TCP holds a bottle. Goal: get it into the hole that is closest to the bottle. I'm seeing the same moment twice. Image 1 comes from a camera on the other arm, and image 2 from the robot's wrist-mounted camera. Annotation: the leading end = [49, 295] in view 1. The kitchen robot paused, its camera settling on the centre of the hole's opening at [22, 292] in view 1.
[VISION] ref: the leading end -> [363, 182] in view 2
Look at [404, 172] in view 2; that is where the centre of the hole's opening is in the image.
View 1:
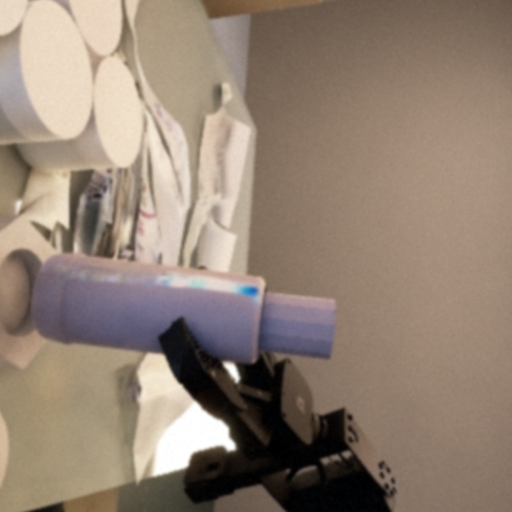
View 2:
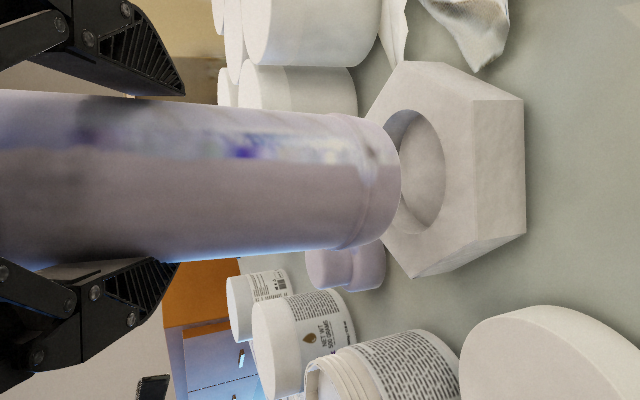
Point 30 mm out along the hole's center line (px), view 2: [361, 176]
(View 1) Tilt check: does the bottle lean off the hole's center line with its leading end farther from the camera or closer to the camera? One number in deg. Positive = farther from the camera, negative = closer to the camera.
-9
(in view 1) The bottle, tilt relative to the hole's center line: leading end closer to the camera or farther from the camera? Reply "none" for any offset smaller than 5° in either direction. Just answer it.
Closer
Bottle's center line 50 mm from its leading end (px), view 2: [287, 182]
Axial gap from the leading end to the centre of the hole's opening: 28.8 mm
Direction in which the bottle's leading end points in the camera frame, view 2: [0.86, -0.03, 0.51]
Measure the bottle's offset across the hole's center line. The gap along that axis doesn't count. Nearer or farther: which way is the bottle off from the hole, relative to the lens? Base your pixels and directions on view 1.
Nearer
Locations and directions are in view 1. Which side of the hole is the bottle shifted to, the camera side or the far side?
The camera side, 2.8 mm.
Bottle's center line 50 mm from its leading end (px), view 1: [105, 302]
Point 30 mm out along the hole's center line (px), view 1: [52, 293]
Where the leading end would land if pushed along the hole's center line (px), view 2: [405, 178]
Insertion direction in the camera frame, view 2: [0.93, -0.10, 0.37]
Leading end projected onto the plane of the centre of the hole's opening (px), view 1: [20, 295]
